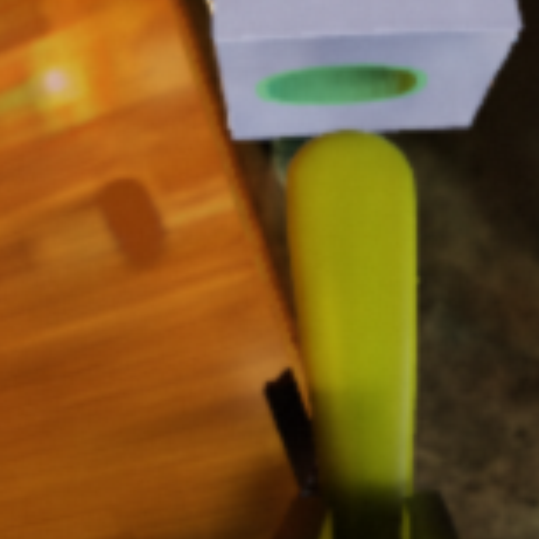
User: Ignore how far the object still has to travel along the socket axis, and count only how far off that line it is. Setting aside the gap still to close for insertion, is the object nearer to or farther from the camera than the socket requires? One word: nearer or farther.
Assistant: nearer

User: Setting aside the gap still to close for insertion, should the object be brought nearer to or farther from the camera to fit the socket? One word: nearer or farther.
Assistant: farther

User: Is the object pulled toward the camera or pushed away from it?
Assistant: pulled

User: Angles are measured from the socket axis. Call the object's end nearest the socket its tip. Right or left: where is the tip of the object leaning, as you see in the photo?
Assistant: right

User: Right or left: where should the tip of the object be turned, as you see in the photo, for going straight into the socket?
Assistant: left
